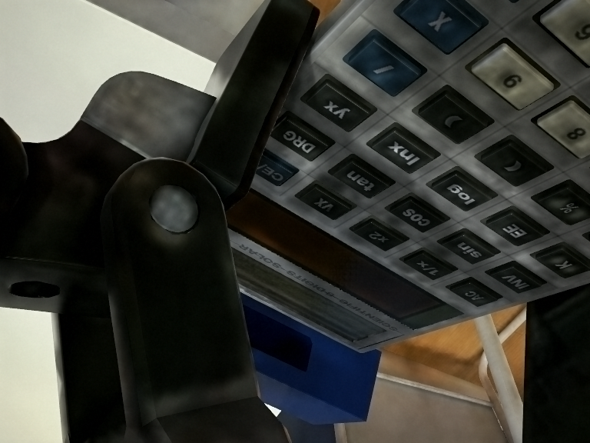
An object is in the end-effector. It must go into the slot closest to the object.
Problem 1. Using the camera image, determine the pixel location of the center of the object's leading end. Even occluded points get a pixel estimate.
(260, 284)

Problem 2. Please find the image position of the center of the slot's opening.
(214, 309)

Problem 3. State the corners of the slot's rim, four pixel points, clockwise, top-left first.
(113, 239), (315, 340), (306, 372), (96, 273)

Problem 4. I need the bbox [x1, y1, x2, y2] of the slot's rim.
[96, 239, 315, 372]

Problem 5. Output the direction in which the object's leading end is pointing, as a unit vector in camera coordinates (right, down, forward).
[-0.54, 0.36, 0.76]

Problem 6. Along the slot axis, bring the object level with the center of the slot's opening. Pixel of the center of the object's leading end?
(213, 307)

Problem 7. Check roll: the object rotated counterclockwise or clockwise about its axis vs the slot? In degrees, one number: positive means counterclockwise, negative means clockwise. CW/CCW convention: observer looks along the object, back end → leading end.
1

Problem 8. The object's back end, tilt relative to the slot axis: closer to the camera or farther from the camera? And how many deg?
5° farther

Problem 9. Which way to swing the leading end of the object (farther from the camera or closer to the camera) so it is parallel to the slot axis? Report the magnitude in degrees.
5° farther

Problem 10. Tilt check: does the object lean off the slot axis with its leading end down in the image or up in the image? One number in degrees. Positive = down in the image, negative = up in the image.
1
